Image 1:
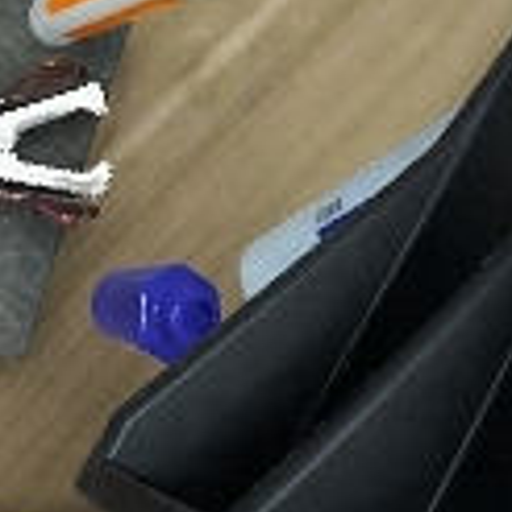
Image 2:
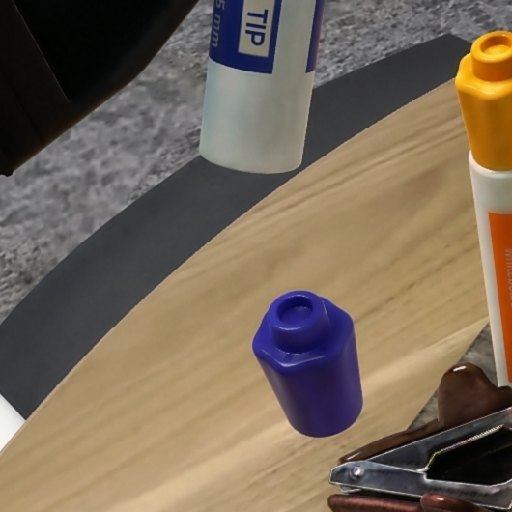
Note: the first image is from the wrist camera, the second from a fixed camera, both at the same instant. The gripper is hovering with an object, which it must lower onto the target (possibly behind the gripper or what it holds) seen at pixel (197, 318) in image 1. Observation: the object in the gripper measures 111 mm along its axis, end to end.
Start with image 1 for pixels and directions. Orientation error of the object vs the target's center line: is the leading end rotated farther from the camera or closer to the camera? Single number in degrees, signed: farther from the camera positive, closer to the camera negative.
-8.1
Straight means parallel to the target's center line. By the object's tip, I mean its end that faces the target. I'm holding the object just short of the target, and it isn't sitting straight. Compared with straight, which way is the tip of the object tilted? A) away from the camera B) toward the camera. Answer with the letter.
B
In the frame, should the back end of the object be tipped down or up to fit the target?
down
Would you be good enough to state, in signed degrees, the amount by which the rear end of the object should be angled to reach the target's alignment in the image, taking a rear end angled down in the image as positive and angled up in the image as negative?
+28.6°
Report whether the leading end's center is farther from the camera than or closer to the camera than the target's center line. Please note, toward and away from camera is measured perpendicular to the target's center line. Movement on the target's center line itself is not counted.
Closer
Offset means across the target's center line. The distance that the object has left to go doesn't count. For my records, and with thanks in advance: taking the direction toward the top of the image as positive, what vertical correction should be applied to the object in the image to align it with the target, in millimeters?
-6.2 mm
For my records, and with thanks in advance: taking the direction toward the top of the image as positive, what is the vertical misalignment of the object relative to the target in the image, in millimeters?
+6.2 mm
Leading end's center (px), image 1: x=282, y=292
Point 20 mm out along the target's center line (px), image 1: x=261, y=328
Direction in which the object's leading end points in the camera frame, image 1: [-0.72, 0.51, 0.47]
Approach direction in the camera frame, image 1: [-0.66, 0.08, 0.75]
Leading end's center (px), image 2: x=250, y=157
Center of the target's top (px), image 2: x=294, y=309
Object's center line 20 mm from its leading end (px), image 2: x=265, y=38
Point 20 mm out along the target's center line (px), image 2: x=270, y=230
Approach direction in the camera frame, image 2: [0.26, 0.64, 0.72]
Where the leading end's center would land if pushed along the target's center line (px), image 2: x=287, y=281
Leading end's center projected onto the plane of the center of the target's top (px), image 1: x=180, y=282
